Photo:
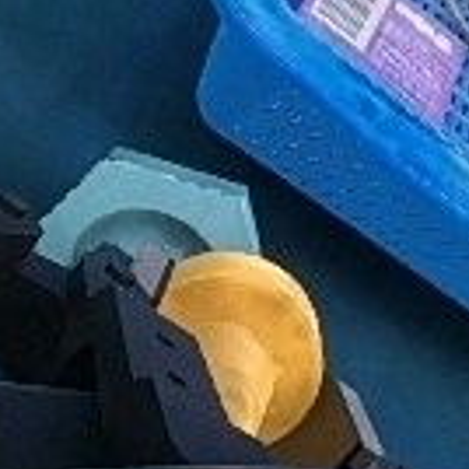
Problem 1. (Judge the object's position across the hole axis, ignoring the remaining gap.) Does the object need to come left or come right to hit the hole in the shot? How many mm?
Left, 22.0 mm
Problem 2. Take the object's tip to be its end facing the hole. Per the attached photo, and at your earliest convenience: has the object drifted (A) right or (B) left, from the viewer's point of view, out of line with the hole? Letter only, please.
A
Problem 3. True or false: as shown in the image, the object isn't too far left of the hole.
True
